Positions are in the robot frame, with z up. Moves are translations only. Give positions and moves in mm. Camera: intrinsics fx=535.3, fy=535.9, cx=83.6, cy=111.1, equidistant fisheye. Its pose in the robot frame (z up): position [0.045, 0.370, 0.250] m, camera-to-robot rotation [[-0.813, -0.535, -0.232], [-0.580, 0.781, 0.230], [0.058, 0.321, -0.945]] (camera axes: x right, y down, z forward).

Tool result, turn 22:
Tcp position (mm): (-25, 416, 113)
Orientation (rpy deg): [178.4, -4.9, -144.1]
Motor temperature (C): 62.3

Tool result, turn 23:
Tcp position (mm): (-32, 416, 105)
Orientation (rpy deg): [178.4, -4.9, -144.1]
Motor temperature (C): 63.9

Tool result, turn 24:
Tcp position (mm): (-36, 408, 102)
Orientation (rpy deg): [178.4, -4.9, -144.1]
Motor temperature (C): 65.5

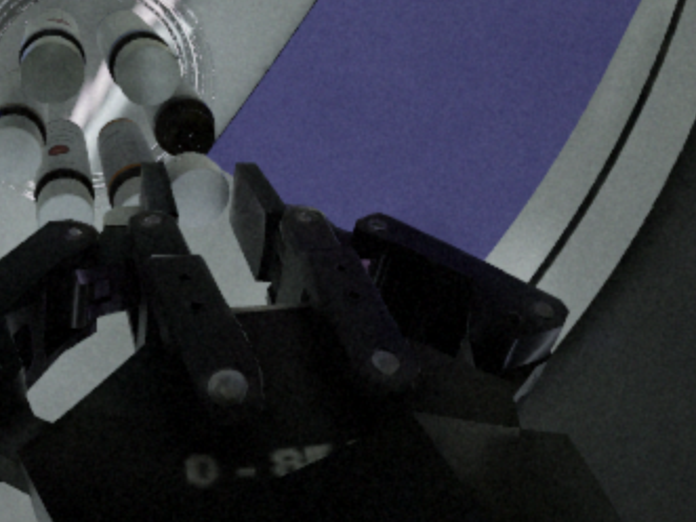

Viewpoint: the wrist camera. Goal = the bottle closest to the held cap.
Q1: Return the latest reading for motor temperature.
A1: 65.5 C

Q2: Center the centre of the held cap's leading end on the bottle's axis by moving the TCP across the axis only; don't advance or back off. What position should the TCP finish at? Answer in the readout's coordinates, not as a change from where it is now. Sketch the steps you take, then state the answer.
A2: Now at (-36, 408, 102)
Move by (-1, -9, 0)
x: -36 - 1 = -37
y: 408 - 9 = 399
z: 102 + 0 = 102
=> (-37, 399, 102)

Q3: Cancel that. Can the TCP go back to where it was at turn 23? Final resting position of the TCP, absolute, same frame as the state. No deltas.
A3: (-32, 416, 105)

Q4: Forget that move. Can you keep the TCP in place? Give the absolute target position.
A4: (-36, 408, 102)
